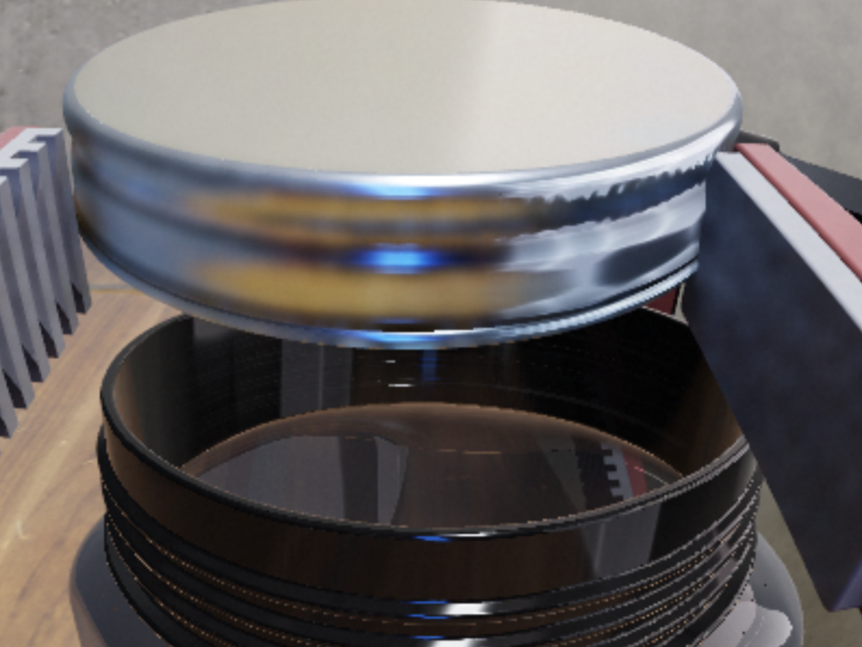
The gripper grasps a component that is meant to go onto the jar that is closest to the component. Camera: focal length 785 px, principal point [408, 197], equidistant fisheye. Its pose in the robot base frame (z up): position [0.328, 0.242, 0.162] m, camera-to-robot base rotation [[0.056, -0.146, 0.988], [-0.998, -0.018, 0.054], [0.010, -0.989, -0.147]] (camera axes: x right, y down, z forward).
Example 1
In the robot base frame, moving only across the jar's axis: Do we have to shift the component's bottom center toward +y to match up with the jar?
No

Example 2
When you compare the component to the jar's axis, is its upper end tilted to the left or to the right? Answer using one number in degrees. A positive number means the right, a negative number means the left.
0

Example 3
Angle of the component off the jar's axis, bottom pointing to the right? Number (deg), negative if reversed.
0

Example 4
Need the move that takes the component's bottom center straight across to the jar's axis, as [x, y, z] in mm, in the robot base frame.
[-14.5, -4.2, 0.0]

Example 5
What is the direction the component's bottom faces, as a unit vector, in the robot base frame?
[0.27, 0.02, -0.96]

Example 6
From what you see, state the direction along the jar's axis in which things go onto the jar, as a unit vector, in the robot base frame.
[0.00, 0.00, -1.00]

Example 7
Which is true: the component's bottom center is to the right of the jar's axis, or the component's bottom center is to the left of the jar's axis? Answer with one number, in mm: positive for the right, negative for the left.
-4

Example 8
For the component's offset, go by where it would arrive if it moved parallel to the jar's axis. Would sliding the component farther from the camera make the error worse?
Yes

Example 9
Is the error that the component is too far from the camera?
Yes

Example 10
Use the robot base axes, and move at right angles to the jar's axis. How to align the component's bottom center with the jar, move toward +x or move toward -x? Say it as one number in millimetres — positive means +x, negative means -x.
-14

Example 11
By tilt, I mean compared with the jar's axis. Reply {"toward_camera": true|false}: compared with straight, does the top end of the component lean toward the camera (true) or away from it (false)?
{"toward_camera": true}

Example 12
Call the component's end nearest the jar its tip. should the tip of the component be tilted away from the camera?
no
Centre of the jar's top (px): [433, 357]
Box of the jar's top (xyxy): [97, 277, 766, 536]
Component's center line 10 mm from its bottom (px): [407, 94]
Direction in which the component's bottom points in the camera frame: [-0.01, 0.91, 0.41]
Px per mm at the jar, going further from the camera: 2.9
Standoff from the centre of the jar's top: 20 mm
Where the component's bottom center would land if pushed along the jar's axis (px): [404, 320]
